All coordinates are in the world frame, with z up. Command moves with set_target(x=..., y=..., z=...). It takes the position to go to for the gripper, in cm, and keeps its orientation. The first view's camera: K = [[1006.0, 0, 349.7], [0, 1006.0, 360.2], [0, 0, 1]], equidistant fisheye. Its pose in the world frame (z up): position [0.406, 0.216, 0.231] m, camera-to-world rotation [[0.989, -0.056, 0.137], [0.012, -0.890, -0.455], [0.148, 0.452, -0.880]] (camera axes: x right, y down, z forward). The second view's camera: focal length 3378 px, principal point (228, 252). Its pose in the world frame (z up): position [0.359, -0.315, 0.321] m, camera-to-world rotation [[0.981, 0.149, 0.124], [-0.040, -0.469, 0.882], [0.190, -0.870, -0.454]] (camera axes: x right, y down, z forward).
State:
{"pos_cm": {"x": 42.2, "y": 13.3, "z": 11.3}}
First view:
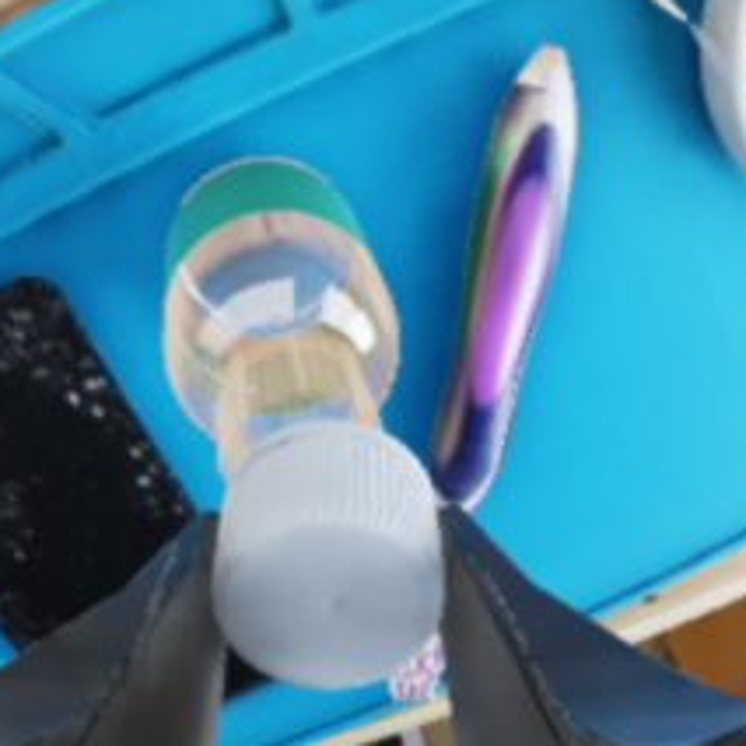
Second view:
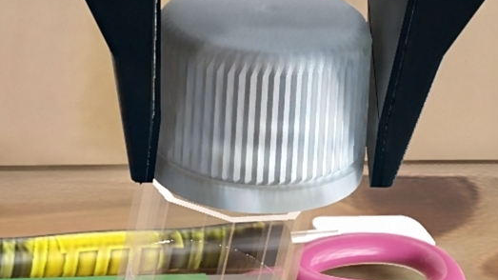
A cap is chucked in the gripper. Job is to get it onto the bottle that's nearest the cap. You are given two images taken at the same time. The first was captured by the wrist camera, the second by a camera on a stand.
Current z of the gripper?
11.3

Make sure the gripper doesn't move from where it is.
set_target(x=42.2, y=13.3, z=11.3)

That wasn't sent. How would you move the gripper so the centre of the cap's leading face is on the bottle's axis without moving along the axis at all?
set_target(x=41.9, y=13.8, z=11.3)
